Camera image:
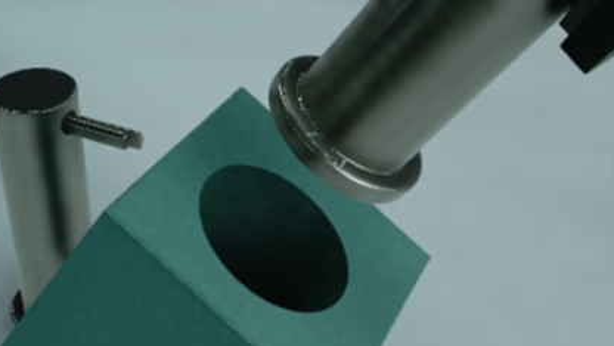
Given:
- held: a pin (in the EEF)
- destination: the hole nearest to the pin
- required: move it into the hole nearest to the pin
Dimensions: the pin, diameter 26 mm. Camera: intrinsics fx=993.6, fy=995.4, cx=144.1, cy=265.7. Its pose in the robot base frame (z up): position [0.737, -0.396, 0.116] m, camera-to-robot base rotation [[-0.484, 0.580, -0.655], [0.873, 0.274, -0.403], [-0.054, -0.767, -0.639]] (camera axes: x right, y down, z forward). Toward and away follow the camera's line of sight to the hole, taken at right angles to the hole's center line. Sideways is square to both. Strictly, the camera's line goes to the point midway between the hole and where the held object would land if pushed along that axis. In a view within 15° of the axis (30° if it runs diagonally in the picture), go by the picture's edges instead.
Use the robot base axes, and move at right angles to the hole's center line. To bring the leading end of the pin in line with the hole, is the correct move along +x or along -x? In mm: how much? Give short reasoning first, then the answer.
Move right ≈ 3.8 mm, along [0.10, 0.84, -0.53]
Move farther from the camera ≈ -4.3 mm, along [-0.99, 0.03, -0.13]
x: 3.8 × 0.1 + -4.3 × -0.99 = 4.6 mm
Final answer: 4.6 mm +x
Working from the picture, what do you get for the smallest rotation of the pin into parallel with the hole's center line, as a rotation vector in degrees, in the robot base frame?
[0, 0, 0]
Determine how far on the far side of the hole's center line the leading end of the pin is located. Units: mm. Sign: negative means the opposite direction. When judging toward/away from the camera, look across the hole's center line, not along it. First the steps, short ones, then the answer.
Leading end at (339, 135), hole at (275, 235)
Gap along the axis ≈ 18.4 mm
Pushed straight in, it lands at (269, 207)
Its miss has a component of 16.2 px farther from the camera
Scale that way ≈ 3.79 px/mm
Offset = 16.2 / 3.79 = 4.3 mm
Final answer: 4.3
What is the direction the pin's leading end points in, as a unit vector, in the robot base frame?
[0.10, -0.55, -0.83]
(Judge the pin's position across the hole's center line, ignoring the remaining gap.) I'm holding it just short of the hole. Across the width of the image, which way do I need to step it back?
To the right.
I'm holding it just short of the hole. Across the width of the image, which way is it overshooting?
To the left.
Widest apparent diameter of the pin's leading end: 175 px
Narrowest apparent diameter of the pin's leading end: 90 px
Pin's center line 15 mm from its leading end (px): (406, 65)
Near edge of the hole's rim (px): (235, 278)
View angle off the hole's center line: 53°
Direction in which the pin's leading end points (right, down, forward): [-0.48, 0.55, 0.68]
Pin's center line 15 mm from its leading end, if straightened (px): (405, 65)
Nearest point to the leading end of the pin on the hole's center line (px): (347, 164)
